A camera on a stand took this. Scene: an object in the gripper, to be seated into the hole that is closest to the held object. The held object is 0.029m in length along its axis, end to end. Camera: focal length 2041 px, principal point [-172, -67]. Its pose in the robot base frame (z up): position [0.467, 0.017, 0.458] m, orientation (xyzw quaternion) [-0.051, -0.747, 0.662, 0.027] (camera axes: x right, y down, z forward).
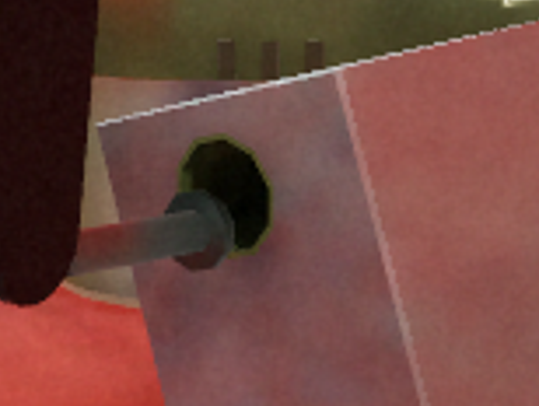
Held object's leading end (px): [213, 227]
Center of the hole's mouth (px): [224, 196]
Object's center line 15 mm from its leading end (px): [85, 251]
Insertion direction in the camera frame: [0.76, -0.10, 0.64]
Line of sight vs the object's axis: 39.2°
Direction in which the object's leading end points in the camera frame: [0.75, -0.02, 0.66]
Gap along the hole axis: 2 mm
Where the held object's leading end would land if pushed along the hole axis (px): [226, 223]
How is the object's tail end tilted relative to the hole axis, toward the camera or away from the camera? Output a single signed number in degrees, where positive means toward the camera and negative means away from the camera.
2.2
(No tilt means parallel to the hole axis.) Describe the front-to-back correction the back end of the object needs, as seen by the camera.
Leaning away from the camera
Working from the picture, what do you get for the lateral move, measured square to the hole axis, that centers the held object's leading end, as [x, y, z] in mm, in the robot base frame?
[0.1, -0.2, 2.2]
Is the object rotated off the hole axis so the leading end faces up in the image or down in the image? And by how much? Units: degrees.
Down, 4.0°
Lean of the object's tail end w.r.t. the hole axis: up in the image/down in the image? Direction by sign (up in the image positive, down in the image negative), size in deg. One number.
4.0
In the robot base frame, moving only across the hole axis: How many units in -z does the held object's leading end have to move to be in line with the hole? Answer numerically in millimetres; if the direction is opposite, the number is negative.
-2
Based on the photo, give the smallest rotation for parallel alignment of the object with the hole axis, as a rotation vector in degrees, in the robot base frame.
[-3, 4, -1]
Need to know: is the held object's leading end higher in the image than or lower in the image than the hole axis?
Lower
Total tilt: 4.5°
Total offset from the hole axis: 2 mm
